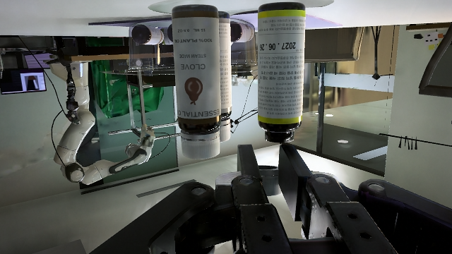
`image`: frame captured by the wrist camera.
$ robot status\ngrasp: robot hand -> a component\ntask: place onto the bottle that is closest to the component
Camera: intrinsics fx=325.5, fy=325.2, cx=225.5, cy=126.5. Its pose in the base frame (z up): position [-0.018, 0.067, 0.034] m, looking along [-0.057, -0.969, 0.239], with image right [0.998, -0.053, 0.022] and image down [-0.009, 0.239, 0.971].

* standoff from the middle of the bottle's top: 14.9 mm

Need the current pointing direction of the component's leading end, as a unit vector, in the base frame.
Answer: [0.01, -0.23, -0.97]

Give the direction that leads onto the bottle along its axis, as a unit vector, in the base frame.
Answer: [0.00, 0.00, -1.00]

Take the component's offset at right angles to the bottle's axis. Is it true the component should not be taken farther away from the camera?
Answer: No

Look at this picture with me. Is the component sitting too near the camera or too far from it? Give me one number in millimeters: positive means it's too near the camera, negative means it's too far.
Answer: +5.7 mm
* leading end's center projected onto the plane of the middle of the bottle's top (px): (262, 141)

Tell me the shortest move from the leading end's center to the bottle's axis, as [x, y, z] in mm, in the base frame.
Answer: [9.5, -4.9, 0.0]

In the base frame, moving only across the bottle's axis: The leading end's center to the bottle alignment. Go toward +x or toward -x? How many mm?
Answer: +x, 9.5 mm
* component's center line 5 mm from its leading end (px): (262, 176)
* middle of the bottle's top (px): (279, 138)
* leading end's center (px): (262, 167)
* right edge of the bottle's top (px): (294, 138)

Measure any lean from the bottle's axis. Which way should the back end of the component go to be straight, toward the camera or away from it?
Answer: Away from the camera, by 13.4°.

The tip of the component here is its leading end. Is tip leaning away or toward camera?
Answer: away

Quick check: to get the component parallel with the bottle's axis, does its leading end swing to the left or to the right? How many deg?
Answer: right, 0.5 deg
